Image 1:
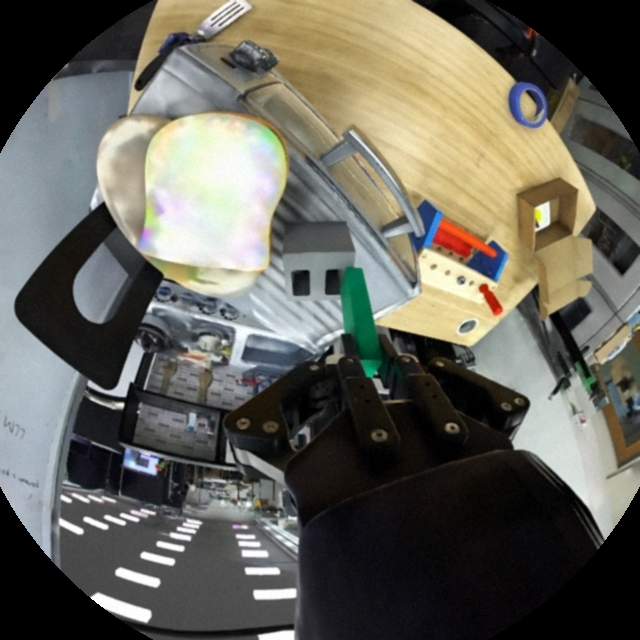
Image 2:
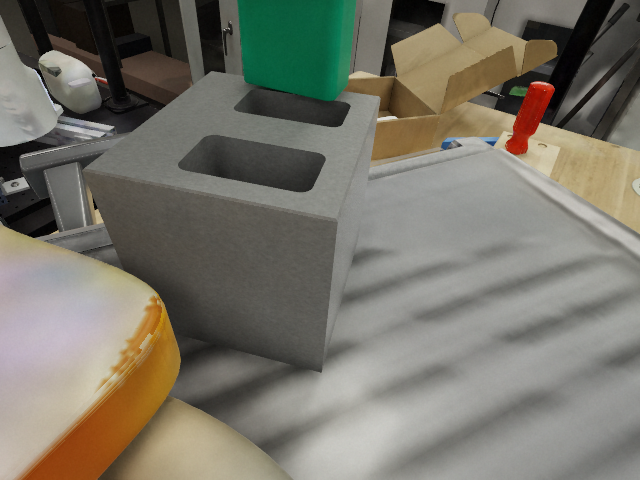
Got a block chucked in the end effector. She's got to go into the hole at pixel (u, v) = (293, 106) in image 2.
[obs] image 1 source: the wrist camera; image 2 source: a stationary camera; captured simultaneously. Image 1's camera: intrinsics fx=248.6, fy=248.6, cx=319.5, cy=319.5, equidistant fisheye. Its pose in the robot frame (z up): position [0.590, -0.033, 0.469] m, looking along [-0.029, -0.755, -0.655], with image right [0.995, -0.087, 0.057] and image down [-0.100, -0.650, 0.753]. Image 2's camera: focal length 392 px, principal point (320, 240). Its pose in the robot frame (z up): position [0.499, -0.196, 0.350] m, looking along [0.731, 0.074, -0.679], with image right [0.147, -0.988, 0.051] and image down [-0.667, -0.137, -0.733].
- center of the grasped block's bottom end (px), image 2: (296, 82)
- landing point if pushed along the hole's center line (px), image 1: (350, 279)
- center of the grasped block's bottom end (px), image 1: (350, 280)
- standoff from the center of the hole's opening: 0.09 cm

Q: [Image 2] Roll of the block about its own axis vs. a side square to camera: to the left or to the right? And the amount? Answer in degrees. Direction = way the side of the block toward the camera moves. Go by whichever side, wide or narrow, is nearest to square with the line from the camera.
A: 24° left
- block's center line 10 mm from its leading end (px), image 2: (296, 47)
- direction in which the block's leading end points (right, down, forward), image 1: [-0.02, -0.76, 0.65]
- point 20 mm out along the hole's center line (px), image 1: (336, 298)

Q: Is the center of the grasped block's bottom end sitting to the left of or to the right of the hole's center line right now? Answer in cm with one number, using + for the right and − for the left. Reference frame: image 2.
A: +0.08

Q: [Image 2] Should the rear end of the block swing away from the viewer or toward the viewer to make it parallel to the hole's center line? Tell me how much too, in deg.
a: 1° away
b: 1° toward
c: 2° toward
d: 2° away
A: d

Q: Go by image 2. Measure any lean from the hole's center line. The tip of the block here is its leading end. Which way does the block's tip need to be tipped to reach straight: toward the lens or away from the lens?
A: Toward the lens, by 2°.
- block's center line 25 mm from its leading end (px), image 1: (354, 300)

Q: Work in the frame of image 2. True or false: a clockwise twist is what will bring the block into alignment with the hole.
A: False

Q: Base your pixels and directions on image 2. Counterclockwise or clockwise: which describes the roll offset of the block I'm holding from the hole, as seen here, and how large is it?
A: Clockwise, 7°.
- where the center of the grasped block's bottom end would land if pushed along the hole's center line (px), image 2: (296, 85)
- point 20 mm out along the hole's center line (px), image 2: (293, 25)

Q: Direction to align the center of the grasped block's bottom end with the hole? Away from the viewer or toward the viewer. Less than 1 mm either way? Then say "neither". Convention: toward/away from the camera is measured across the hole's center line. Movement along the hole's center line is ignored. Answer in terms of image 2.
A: toward

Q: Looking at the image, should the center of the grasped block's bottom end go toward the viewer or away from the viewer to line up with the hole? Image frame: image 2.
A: toward
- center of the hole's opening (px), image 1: (334, 282)

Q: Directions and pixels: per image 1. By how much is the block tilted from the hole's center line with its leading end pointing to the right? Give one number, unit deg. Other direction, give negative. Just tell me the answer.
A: +2

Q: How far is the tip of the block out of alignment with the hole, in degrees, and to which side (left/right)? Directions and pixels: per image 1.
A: 2 degrees, right
